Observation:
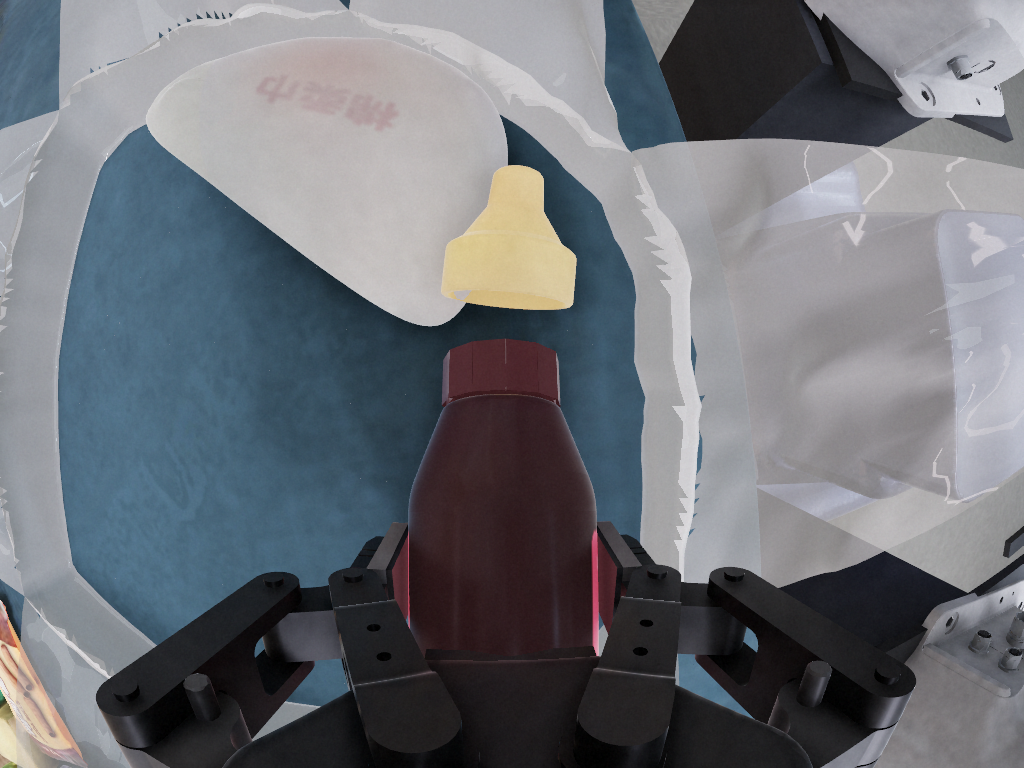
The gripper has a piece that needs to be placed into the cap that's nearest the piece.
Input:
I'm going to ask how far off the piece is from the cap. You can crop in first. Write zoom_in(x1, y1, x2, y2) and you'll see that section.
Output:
zoom_in(220, 240, 720, 740)
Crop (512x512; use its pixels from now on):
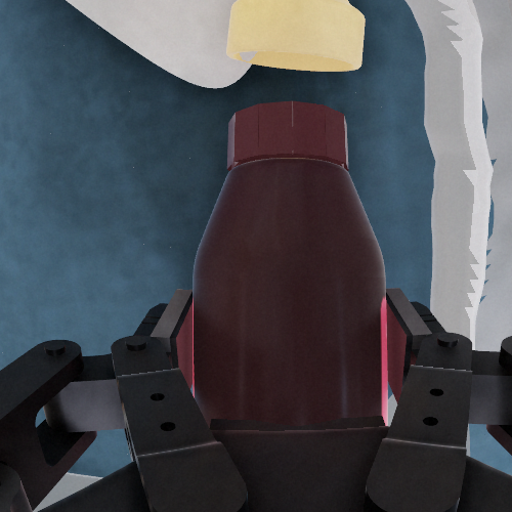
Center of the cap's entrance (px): [293, 61]
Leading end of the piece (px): [288, 123]
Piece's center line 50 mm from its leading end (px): [289, 285]
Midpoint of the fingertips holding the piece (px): [288, 322]
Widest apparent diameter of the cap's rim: 121 px
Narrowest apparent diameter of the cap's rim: 16 px
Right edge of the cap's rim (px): [354, 68]
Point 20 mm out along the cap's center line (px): [287, 124]
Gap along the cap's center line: 19.7 mm
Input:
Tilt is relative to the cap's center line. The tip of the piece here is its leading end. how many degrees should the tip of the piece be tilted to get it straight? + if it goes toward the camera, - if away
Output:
+20°
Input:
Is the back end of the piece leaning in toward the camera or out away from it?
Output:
toward
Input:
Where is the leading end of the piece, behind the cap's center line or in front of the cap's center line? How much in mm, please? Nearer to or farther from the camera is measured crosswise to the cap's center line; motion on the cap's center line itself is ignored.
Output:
Hard to tell from this view: somewhere between 4.0 mm in front and 7.0 mm behind. A closer look or another angle would help.
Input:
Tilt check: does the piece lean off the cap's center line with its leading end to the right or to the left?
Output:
Left
